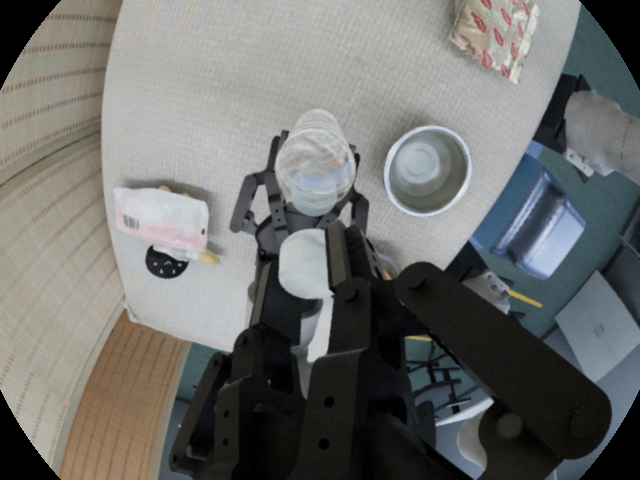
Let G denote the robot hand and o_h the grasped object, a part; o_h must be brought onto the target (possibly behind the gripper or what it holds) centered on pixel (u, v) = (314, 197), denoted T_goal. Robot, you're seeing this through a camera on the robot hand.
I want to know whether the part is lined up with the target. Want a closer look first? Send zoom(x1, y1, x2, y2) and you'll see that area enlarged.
zoom(200, 100, 400, 300)
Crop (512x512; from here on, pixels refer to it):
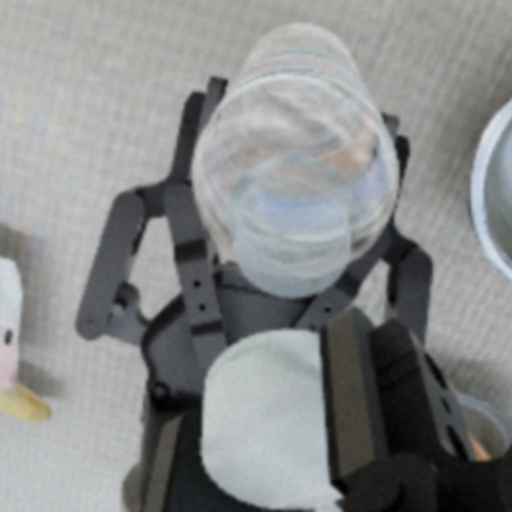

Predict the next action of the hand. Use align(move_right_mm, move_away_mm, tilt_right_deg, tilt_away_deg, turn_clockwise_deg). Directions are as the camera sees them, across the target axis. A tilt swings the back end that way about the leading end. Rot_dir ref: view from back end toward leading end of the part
align(0.2, -15.1, -2, -4, 0)
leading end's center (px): (287, 394)
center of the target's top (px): (292, 248)
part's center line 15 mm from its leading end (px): (289, 456)
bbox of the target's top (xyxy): [233, 194, 351, 298]
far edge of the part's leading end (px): (285, 449)
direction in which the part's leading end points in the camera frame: [-0.05, -0.65, 0.76]
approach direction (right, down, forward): [-0.01, -0.59, 0.81]
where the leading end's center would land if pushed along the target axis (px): (289, 308)
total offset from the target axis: 15 mm
